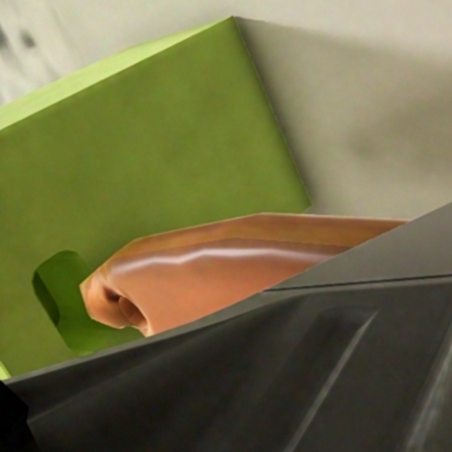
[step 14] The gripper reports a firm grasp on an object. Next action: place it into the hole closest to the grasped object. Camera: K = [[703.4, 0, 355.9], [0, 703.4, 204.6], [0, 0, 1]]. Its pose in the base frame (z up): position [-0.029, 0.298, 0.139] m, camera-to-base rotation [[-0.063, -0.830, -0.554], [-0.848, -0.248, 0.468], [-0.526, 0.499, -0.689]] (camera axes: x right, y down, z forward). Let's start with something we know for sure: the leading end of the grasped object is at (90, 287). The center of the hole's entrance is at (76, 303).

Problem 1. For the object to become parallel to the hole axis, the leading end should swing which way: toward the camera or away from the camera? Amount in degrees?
1° away
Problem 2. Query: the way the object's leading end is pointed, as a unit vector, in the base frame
[-0.32, 0.95, 0.01]
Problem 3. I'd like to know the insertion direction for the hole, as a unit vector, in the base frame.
[-0.32, 0.95, 0.00]
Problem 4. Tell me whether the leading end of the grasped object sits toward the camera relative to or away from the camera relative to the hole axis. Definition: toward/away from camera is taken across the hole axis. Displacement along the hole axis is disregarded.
Toward
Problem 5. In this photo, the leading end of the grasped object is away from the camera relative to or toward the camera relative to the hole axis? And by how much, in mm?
2.6 mm toward
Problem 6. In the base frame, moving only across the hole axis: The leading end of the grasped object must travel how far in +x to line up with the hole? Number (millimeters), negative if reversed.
-4.0
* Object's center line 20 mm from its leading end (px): (150, 292)
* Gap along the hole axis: 9.0 mm
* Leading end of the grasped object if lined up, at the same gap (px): (99, 305)
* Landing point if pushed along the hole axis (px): (67, 286)
